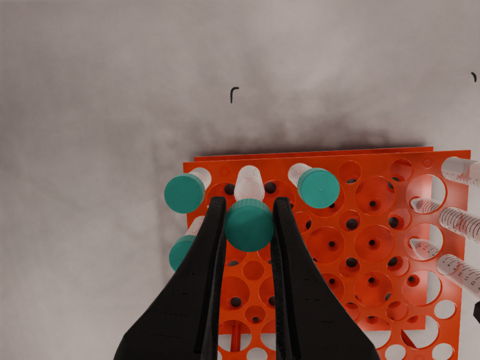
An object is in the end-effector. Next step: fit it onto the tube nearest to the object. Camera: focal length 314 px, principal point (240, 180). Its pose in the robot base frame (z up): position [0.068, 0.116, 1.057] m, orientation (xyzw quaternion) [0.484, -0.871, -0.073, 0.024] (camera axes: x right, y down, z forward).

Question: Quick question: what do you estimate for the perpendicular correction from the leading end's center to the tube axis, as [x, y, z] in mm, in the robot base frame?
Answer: [6.1, -3.8, 0.0]
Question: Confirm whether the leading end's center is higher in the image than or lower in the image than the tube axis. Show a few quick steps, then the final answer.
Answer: Leading end at (249, 220), tube at (249, 192)
Gap along the axis ≈ 29.2 mm
Pushed straight on, it lands at (249, 205)
Its miss has a component of 13.0 px down in the image
Scale that way ≈ 1.81 px/mm
Offset = 13.0 / 1.81 = 7.2 mm
Answer: Lower
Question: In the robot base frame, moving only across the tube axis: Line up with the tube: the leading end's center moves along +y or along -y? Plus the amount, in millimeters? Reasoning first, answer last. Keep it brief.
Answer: Move right ≈ -0.1 mm, along [-0.53, -0.85, 0.00]
Move down in the image ≈ -7.2 mm, along [-0.85, 0.53, 0.00]
y: -0.1 × -0.85 + -7.2 × 0.53 = -3.7 mm
Answer: 3.7 mm -y
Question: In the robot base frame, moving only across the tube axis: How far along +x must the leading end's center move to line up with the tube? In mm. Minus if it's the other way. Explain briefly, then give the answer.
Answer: Move right ≈ -0.1 mm, along [-0.53, -0.85, 0.00]
Move down in the image ≈ -7.2 mm, along [-0.85, 0.53, 0.00]
x: -0.1 × -0.53 + -7.2 × -0.85 = 6.2 mm
Answer: 6.2
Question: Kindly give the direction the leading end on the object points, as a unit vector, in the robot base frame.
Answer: [0.07, -0.06, -1.00]
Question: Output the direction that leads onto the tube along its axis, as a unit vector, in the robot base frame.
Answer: [0.00, 0.00, -1.00]
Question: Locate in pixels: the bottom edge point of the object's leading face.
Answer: (249, 242)
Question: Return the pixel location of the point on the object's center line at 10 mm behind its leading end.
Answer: (249, 229)
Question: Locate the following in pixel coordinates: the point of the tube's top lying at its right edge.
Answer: (264, 192)
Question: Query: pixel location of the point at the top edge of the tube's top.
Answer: (249, 177)
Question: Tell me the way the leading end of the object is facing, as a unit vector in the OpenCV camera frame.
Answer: [0.04, -0.24, 0.97]
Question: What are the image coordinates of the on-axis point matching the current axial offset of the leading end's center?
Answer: (249, 205)
